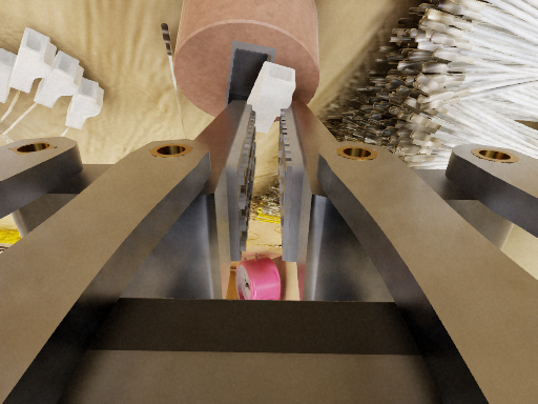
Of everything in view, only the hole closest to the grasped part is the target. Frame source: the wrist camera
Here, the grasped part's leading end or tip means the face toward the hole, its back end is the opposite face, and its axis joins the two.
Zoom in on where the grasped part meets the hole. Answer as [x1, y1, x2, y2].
[190, 20, 330, 160]
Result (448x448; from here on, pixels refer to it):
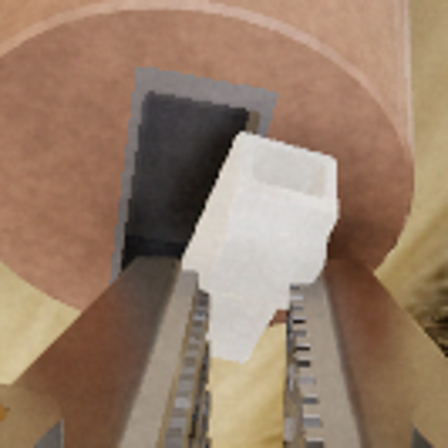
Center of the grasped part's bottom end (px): [243, 233]
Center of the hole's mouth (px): [182, 205]
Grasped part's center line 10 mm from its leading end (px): [241, 314]
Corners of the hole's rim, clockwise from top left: [144, 90], [262, 112], [211, 293], [118, 279]
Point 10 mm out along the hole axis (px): [177, 288]
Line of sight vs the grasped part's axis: 50°
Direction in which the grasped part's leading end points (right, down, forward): [0.02, -0.93, 0.35]
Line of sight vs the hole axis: 50°
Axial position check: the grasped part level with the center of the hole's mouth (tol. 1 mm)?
Yes
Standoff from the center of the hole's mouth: 0.6 mm
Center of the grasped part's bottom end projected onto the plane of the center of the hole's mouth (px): [243, 229]
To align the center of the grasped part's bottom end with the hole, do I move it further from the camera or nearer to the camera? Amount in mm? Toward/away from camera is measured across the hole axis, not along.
2.9 mm nearer
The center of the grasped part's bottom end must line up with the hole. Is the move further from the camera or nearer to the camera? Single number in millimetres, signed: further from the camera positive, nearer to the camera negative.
-2.9
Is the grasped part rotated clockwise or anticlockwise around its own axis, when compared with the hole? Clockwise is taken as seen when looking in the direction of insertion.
Clockwise
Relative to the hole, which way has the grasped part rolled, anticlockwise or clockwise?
Clockwise
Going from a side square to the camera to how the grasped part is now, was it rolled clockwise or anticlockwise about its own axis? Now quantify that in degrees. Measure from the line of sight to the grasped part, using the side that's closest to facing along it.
18° clockwise
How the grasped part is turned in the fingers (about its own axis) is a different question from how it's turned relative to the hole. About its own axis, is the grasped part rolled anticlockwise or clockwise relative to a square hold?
Clockwise
